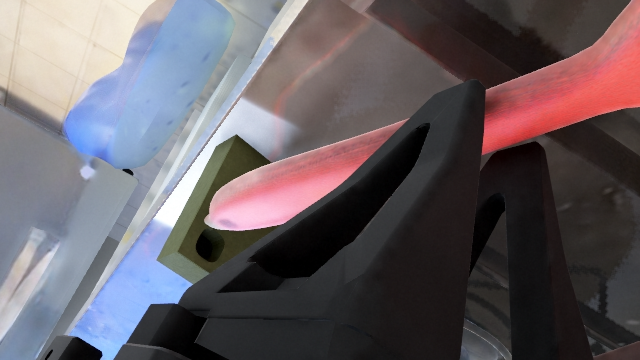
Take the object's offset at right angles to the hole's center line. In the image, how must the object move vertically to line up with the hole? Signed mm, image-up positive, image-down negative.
-10 mm
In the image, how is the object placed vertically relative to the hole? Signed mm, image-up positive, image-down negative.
+10 mm
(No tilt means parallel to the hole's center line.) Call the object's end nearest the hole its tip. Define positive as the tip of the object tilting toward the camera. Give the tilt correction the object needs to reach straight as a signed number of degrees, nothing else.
7
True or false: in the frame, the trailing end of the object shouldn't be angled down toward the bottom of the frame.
True
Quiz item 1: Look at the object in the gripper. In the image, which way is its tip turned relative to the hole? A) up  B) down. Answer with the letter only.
A
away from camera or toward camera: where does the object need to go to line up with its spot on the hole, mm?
away from camera, 2 mm
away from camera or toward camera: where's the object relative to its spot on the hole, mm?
toward camera, 2 mm
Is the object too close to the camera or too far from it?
Too close
